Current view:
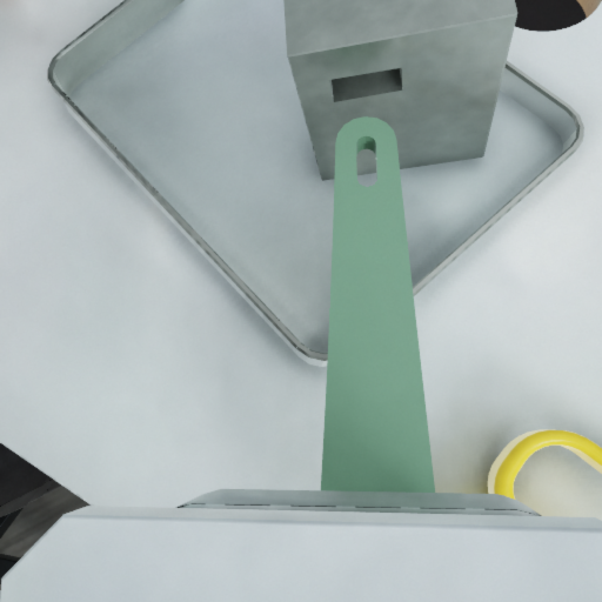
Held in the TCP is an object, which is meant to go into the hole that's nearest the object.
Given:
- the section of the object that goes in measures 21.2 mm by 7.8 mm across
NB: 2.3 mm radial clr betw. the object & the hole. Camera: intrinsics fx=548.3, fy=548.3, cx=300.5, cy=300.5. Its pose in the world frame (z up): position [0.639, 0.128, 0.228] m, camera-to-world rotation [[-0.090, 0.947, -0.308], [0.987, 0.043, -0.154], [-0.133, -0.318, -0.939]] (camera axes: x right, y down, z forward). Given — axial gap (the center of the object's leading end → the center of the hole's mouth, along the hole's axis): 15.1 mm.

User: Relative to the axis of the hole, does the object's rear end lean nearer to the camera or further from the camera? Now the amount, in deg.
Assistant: 1 deg nearer
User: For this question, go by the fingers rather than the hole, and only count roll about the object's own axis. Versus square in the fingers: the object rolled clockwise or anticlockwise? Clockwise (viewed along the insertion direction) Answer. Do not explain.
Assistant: Clockwise
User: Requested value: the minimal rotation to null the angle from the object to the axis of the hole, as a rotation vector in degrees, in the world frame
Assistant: [0, 1, 4]
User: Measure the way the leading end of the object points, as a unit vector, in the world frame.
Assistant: [-1.00, -0.08, -0.01]
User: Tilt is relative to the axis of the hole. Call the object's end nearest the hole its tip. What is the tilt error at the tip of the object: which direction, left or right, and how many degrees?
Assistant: Right, 4°
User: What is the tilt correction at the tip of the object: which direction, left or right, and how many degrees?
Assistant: Left, 4°
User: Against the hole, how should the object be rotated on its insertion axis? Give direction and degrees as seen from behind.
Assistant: Anticlockwise 4°
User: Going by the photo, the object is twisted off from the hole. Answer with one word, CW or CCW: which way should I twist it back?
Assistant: CCW
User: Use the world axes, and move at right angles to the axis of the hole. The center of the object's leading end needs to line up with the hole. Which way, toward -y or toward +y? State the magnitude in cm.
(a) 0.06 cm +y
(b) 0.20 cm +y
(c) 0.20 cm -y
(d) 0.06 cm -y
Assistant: b
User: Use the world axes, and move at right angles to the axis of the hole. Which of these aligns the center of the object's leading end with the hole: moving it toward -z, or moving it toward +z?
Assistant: +z
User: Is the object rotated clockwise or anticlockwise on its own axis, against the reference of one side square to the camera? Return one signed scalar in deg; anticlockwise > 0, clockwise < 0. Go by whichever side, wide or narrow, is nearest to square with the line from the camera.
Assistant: -2
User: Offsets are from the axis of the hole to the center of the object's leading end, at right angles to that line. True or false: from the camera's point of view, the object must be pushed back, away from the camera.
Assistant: False
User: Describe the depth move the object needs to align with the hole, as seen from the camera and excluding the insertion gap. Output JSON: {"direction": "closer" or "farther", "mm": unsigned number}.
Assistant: {"direction": "closer", "mm": 1.5}
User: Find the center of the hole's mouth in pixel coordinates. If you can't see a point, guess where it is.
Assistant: (366, 85)
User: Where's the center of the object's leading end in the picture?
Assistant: (365, 123)
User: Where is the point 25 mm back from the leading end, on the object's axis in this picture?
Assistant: (367, 184)
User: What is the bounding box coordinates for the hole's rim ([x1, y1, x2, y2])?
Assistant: [329, 67, 402, 102]
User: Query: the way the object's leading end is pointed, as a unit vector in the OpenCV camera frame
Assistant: [0.01, -0.94, 0.33]
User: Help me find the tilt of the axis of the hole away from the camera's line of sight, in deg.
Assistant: 50
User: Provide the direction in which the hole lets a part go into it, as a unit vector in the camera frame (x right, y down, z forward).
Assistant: [-0.06, -0.94, 0.33]
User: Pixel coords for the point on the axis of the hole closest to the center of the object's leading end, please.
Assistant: (370, 120)
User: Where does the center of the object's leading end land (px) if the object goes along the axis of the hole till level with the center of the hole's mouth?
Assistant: (361, 89)
